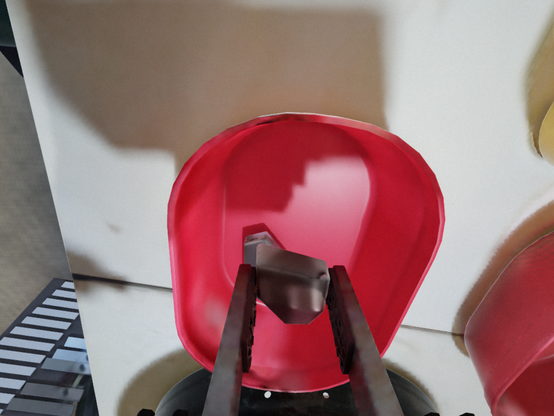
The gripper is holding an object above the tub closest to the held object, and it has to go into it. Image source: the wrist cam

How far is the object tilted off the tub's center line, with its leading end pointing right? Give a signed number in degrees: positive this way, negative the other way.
-0.1
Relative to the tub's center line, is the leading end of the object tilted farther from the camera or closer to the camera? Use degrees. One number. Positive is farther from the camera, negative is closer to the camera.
-10.1
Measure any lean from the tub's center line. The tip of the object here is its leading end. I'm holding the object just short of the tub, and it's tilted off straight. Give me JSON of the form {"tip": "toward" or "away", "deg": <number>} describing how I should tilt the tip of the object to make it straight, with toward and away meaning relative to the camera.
{"tip": "away", "deg": 10.1}
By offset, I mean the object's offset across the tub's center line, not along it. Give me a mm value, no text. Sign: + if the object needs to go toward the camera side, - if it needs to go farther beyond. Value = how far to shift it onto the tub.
-23
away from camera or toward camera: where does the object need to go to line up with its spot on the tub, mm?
away from camera, 23 mm
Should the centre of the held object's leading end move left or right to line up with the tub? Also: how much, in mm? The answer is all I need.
0 mm
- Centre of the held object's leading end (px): [291, 277]
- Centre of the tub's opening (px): [291, 295]
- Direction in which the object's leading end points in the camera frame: [0.02, -0.62, 0.78]
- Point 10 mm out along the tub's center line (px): [292, 309]
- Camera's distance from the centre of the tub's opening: 16.2 cm
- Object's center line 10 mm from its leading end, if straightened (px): [291, 293]
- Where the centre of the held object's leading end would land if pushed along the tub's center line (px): [290, 263]
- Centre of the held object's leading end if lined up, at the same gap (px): [292, 310]
